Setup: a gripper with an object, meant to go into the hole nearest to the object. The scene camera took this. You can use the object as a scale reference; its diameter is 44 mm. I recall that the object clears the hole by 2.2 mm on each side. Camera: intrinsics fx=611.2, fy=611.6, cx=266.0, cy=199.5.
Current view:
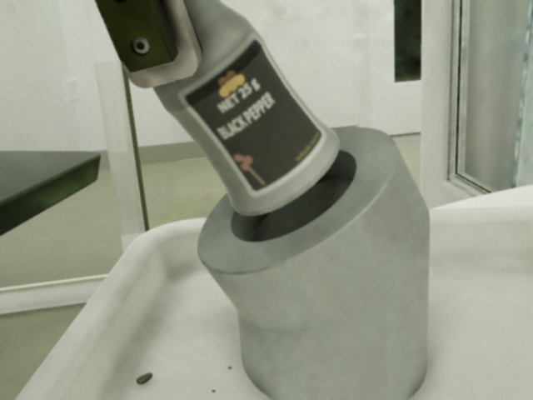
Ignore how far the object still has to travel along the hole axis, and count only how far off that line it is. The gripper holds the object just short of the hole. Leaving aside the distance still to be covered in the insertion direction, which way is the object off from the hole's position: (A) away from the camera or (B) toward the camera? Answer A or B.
A

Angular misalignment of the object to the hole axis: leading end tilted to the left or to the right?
Right

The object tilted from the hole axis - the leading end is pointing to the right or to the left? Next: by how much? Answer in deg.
Right, 3.9°
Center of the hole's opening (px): [291, 193]
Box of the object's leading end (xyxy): [234, 132, 340, 217]
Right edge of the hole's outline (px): [352, 155]
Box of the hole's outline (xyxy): [230, 149, 356, 241]
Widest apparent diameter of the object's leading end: 126 px
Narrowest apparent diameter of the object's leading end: 51 px
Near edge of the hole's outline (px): [309, 222]
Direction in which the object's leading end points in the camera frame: [0.55, 0.72, 0.42]
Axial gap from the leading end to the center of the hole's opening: 0.4 cm
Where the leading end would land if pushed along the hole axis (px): [291, 181]
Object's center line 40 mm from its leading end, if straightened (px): [226, 76]
